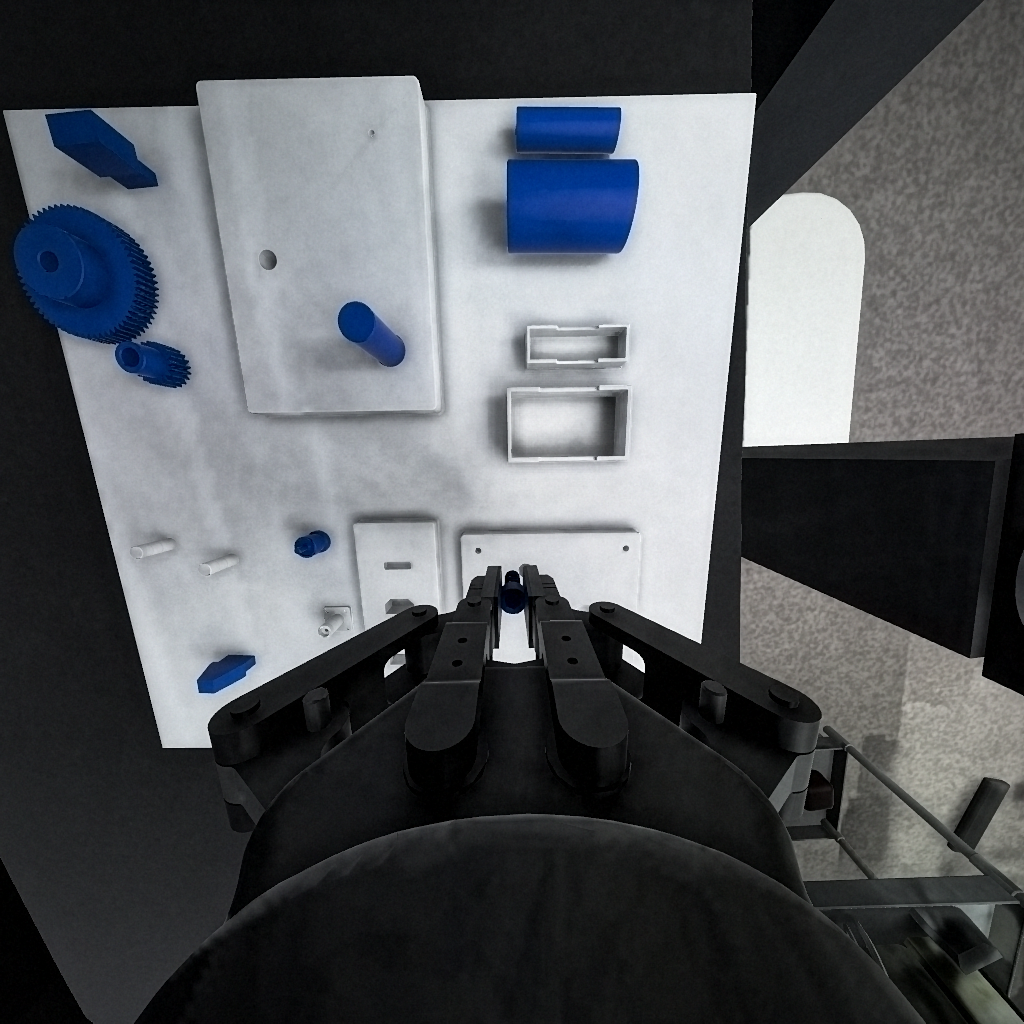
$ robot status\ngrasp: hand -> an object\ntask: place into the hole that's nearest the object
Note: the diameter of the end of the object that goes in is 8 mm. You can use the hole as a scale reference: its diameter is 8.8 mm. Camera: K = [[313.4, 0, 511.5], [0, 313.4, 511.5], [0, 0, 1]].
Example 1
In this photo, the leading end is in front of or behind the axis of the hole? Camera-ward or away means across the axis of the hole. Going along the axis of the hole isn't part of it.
In front

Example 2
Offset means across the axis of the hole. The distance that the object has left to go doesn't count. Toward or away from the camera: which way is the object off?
Toward the camera
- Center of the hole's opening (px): [525, 570]
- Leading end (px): [512, 577]
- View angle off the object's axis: 22°
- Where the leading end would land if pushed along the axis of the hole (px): [512, 561]
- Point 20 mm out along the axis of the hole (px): [526, 583]
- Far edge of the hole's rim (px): [525, 577]
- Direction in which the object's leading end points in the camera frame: [-0.01, -0.18, 0.98]

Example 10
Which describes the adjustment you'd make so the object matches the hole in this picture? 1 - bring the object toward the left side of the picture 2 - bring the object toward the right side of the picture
2

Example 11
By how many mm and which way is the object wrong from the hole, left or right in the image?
7.8 mm left
